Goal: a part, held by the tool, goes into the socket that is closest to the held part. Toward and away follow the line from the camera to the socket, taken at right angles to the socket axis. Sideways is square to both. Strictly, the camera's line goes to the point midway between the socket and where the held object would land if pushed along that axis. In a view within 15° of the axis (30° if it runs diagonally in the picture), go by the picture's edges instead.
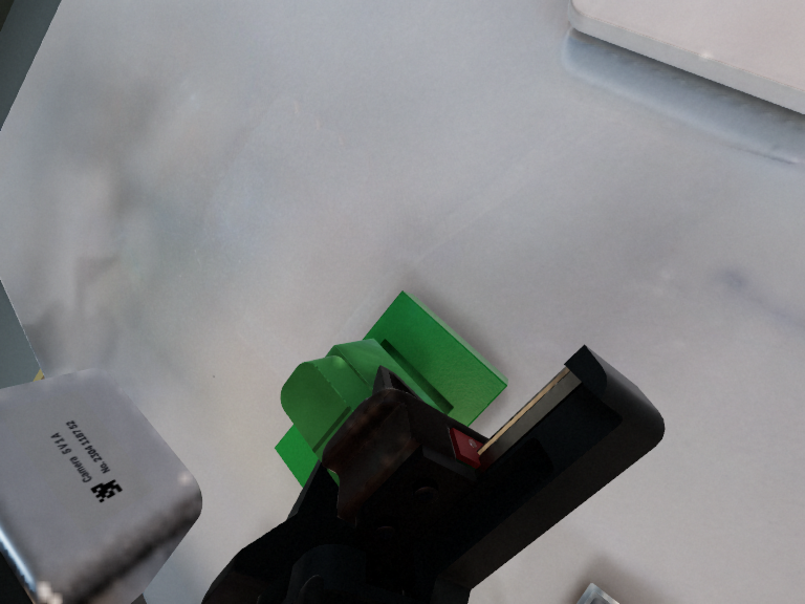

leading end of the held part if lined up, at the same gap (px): (387, 397)
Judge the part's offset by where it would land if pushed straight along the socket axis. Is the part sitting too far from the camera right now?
No
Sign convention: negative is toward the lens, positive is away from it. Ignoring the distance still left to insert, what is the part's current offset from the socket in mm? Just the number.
-4
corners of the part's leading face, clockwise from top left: (373, 337), (449, 418), (414, 454), (344, 373)
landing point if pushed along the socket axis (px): (407, 385)
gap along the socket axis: 26 mm
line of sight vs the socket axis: 23°
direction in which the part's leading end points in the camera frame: [0.41, 0.02, 0.91]
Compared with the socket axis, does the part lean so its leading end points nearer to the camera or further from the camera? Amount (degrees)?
nearer, 5°
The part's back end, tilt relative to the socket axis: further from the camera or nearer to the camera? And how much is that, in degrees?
further, 5°
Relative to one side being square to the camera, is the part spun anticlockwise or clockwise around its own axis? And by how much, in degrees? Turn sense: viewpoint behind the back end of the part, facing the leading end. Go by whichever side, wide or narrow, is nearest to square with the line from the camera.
anticlockwise, 16°
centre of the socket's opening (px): (402, 388)
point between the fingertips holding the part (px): (374, 393)
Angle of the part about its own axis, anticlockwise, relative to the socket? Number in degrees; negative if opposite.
-1
